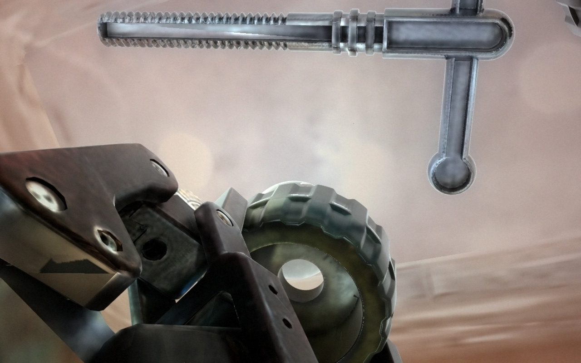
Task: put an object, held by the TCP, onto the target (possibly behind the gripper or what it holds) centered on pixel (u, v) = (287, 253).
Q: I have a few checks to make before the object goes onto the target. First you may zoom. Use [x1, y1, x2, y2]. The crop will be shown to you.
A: [150, 93, 420, 363]
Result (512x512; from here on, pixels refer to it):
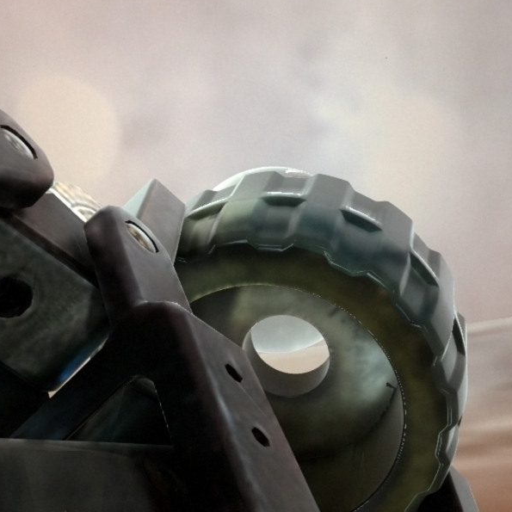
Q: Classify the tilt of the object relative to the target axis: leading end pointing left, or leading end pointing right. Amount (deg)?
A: right, 3°
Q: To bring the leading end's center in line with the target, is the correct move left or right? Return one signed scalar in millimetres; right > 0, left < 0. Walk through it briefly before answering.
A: Leading end at x=293, y=332, target at x=261, y=305
Gap along the axis ≈ 5.8 mm
Pushed straight on, it lands at x=296, y=316
Its miss has a component of 36.8 px right
Scale that way ≈ 5.47 px/mm
Offset = 36.8 / 5.47 = 6.7 mm
Final answer: -6.7
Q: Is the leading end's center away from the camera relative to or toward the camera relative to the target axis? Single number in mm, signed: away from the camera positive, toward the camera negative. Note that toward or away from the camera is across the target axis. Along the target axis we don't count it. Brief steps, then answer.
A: Leading end at x=293, y=332, target at x=261, y=305
Gap along the axis ≈ 5.8 mm
Pushed straight on, it lands at x=296, y=316
Its miss has a component of 2.3 px away from the camera
Scale that way ≈ 4.71 px/mm
Offset = 2.3 / 4.71 = 0.5 mm
Final answer: 0.5
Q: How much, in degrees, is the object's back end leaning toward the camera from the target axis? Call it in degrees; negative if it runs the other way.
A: 7
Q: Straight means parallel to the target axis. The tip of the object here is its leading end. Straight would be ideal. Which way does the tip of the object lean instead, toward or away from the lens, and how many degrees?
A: Away from the lens, 7°
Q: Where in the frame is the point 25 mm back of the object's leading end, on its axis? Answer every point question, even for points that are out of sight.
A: x=271, y=398
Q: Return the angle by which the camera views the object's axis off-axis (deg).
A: 25°
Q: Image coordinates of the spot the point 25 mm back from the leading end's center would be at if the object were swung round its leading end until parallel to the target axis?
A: x=275, y=416
